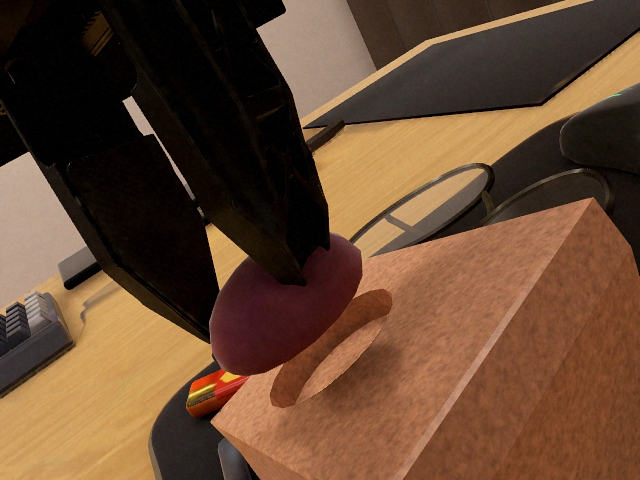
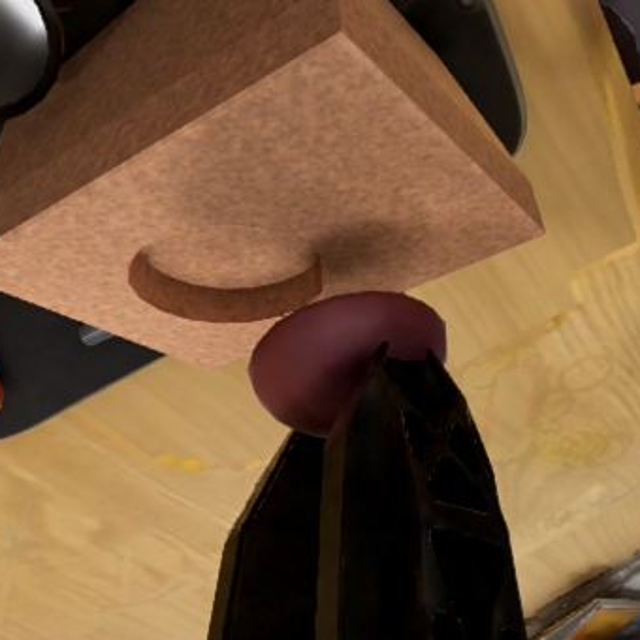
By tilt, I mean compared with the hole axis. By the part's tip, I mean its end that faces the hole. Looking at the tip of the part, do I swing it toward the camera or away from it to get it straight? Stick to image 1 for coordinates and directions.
Toward
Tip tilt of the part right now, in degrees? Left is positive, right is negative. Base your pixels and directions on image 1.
+2°
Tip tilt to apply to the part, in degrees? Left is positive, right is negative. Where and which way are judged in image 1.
-2°
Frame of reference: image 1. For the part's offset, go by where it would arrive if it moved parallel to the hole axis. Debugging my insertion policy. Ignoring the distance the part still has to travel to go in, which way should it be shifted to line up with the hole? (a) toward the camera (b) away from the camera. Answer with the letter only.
b
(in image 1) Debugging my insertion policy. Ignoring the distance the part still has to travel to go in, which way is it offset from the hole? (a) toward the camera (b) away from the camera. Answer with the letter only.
a
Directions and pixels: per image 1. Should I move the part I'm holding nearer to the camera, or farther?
I should move it farther.
